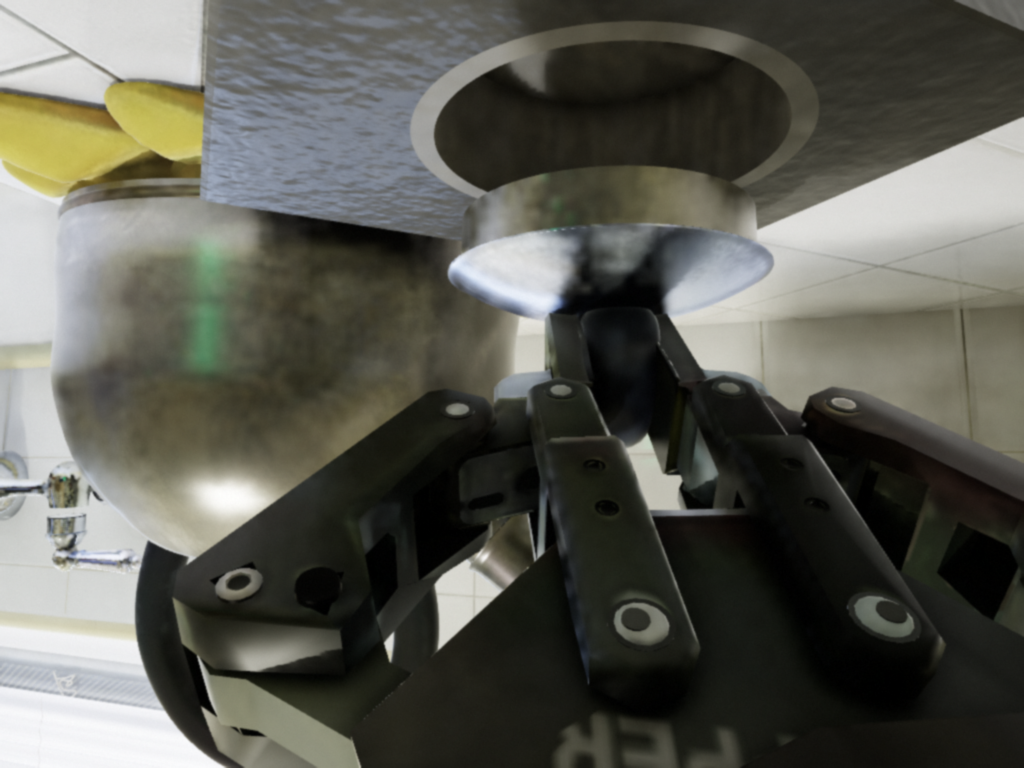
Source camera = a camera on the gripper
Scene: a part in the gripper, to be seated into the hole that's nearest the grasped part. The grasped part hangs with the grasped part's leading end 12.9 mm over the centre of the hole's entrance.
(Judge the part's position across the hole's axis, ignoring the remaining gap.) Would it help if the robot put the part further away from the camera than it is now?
No

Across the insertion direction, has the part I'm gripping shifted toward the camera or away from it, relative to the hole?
It has shifted away from the camera.

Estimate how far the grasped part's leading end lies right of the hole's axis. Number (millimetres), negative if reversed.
-1

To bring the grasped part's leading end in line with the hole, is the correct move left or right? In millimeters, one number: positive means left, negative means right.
-1

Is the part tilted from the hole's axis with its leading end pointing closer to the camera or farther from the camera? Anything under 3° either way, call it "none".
none
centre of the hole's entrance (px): x=606, y=145
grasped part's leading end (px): x=604, y=225
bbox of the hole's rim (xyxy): [434, 40, 791, 209]
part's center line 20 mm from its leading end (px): x=605, y=307
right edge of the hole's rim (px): x=786, y=136
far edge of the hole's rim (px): x=606, y=209
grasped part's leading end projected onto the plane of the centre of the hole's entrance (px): x=604, y=173
